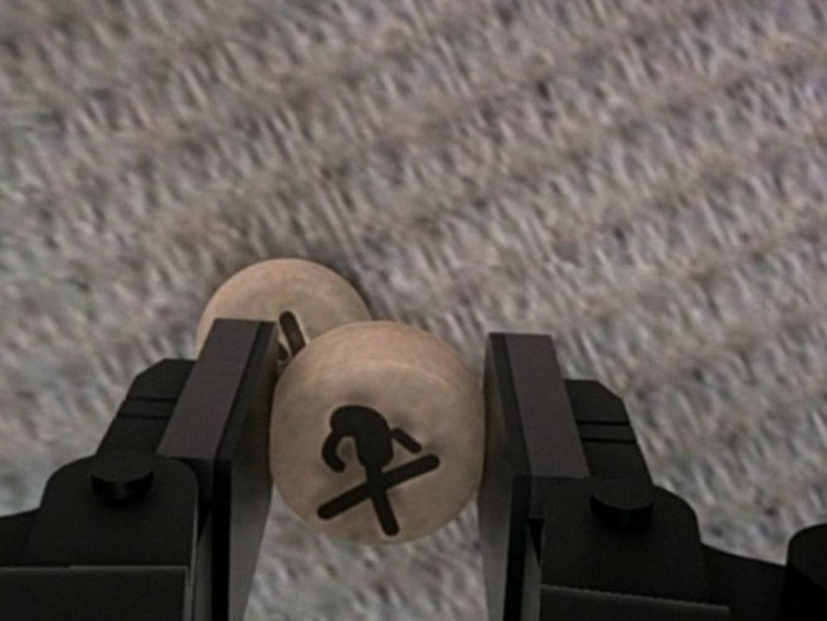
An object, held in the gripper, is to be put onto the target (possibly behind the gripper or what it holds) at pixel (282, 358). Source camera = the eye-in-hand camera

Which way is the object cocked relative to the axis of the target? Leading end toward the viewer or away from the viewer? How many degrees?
toward, 15°
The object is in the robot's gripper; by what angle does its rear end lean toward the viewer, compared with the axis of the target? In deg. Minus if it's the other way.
-15
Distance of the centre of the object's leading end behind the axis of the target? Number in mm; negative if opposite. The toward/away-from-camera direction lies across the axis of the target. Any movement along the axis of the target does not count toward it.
-5.2
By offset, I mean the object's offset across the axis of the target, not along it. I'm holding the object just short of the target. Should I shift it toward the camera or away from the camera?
I should shift it away from the camera.
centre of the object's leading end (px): (379, 407)
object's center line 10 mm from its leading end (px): (376, 457)
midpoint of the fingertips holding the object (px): (377, 433)
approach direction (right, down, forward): [0.02, -0.13, 0.99]
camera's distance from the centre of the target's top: 19.4 cm
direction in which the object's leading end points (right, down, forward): [0.03, -0.37, 0.93]
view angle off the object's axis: 32°
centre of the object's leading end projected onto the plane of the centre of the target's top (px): (383, 341)
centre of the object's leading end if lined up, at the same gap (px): (260, 428)
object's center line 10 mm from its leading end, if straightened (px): (377, 435)
